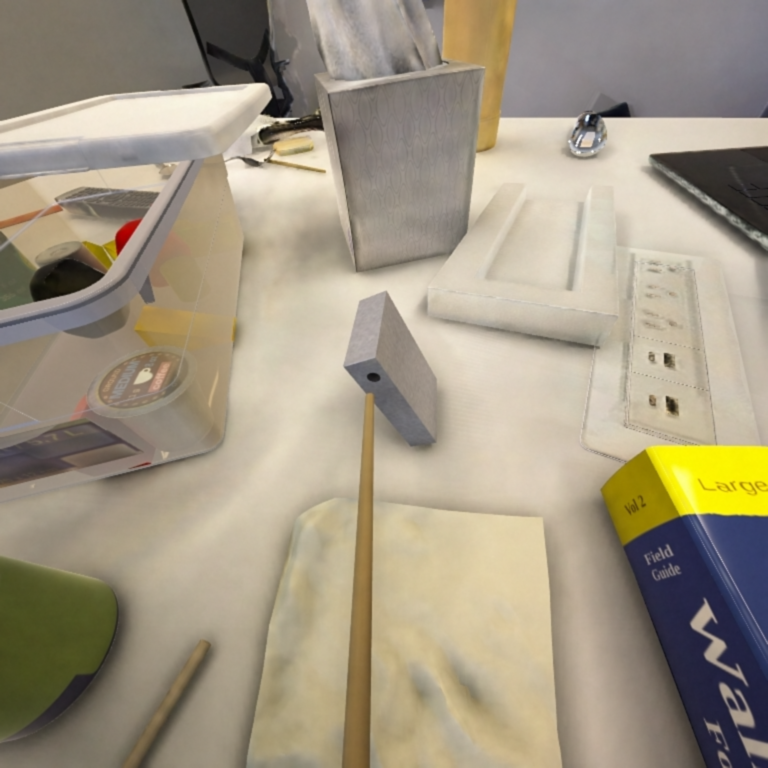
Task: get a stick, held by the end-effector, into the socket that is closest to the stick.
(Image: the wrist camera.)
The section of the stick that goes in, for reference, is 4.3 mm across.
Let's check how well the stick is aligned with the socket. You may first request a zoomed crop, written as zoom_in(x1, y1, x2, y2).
zoom_in(320, 350, 430, 460)
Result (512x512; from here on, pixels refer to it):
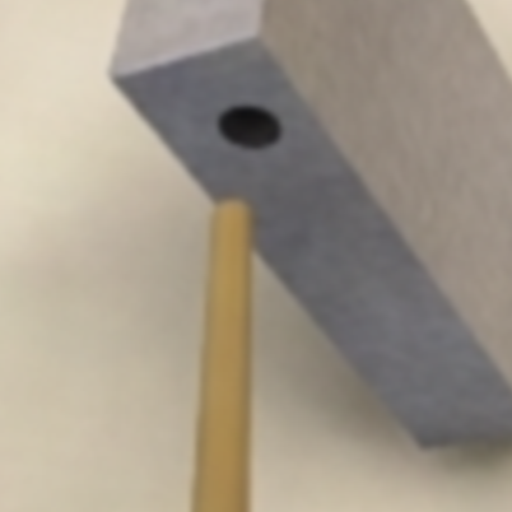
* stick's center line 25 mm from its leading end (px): (223, 432)

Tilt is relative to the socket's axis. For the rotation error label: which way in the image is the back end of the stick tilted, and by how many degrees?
Right, 5°
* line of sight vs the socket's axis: 50°
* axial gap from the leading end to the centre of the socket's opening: 8 mm

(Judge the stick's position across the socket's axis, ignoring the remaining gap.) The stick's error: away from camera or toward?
Away from the camera.

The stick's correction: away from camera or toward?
Toward the camera.
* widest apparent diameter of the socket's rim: 65 px
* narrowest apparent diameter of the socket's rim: 42 px
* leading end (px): (231, 214)

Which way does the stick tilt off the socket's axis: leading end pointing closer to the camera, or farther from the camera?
farther
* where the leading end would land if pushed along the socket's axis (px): (242, 149)
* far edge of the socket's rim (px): (246, 147)
